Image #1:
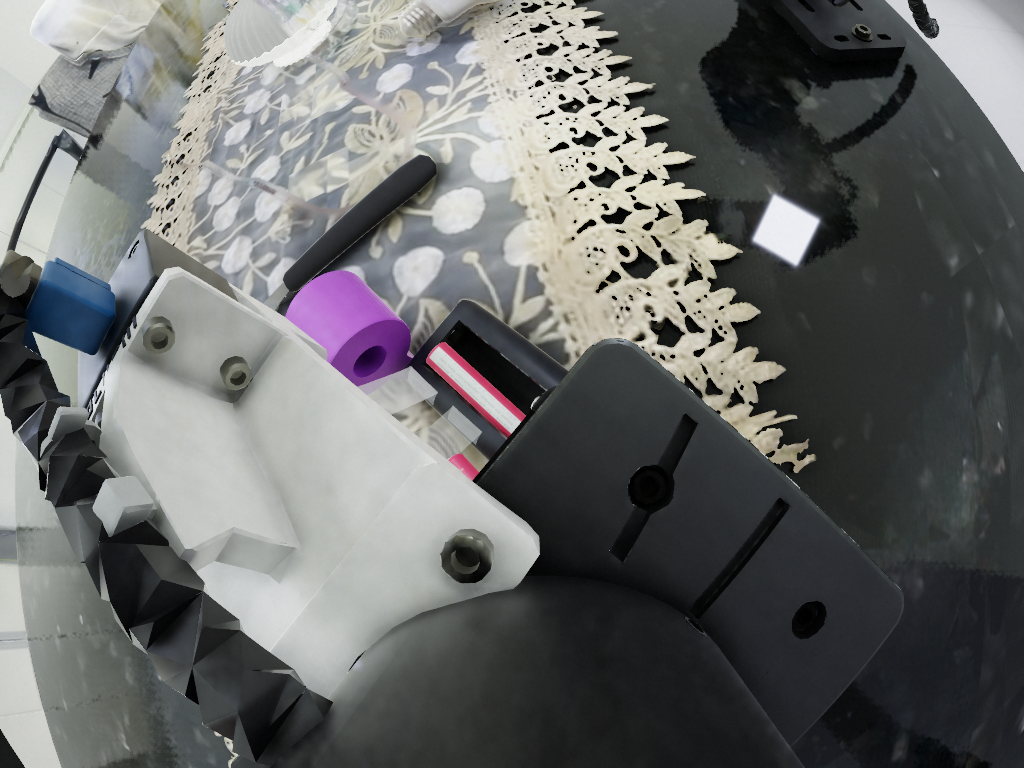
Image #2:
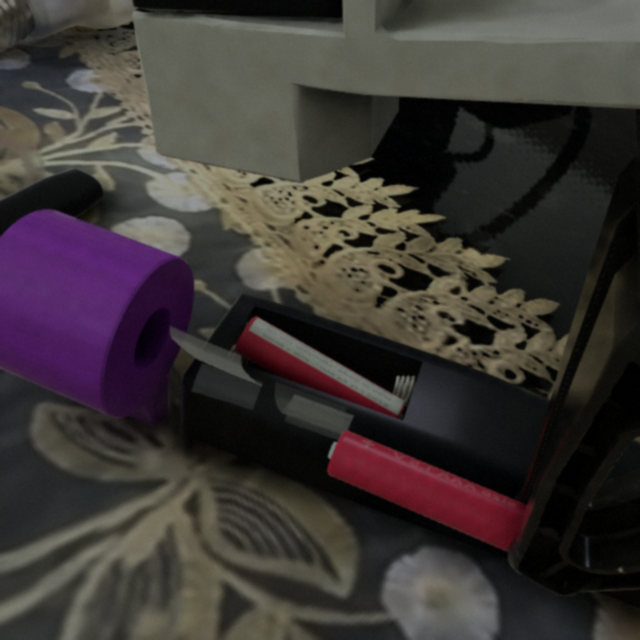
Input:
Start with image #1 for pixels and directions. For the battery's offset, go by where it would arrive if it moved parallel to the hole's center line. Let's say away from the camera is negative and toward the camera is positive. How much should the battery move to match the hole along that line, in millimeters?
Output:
+7.3 mm
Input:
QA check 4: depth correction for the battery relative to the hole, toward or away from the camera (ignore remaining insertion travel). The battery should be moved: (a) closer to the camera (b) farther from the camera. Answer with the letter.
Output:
a
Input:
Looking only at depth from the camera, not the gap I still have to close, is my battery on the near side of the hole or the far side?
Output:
It's on the far side.
